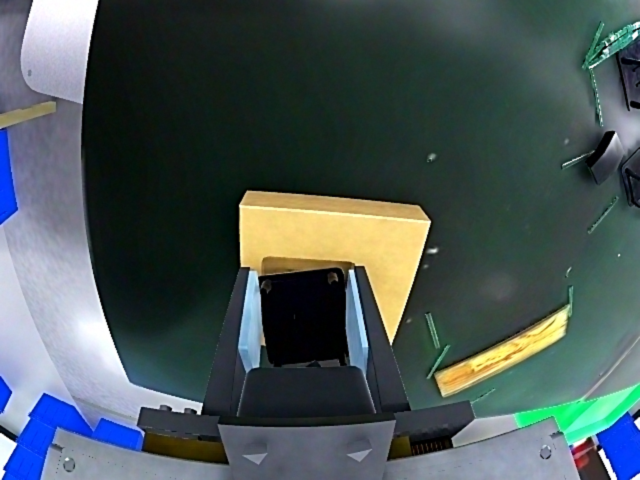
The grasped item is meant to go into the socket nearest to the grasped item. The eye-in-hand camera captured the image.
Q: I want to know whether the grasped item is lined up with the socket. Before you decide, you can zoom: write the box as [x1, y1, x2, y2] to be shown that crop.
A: [230, 230, 400, 400]
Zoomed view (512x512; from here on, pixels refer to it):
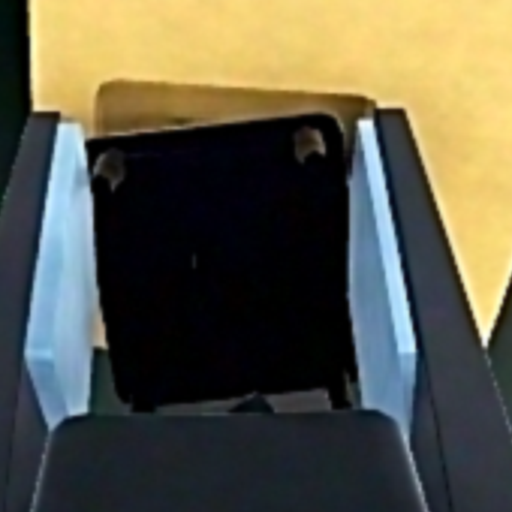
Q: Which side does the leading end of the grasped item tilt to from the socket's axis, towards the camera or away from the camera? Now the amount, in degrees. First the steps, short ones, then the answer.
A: Leading end at [224, 263]
10 mm back along its center line: [224, 285]
If it were straight, that would be at [223, 310]
The difference has a component of 20.4 px towards the camera
At about 4.85 px/mm, that's 20.4 / 4.85 = 4.2 mm
Its rear end leans asin(4.2 / 10) = 25° that way, so its leading end points away from the camera
=> 25 deg away
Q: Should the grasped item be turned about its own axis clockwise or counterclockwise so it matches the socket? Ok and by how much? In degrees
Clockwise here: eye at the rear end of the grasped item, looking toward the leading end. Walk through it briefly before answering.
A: Across its leading end, its midline runs from [95, 275] to [354, 248]
Matched to the socket, that would run from [94, 252] to [354, 271]
So it's rolled about 11° counterclockwise
=> 11 deg clockwise
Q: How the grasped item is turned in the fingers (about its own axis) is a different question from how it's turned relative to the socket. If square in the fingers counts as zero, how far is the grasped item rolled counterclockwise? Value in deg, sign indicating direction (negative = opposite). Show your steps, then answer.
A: Across its leading end, its midline runs from [95, 275] to [354, 248]
Square in the fingers, that would run from [94, 263] to [354, 260]
So it's rolled about 6° counterclockwise
=> 6
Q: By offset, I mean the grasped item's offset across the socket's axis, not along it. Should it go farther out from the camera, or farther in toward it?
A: Farther in toward the camera, 1.8 mm.
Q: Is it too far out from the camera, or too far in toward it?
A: Too far out from the camera, 1.8 mm.
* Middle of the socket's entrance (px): [227, 209]
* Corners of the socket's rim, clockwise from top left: [94, 76], [383, 96], [338, 316], [97, 301]
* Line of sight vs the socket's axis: 40 deg
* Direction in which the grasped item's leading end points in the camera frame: [-0.04, -0.07, 1.00]
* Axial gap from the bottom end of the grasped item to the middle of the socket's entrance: 10.6 mm
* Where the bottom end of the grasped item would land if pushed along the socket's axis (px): [225, 218]
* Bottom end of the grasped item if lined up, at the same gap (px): [227, 254]
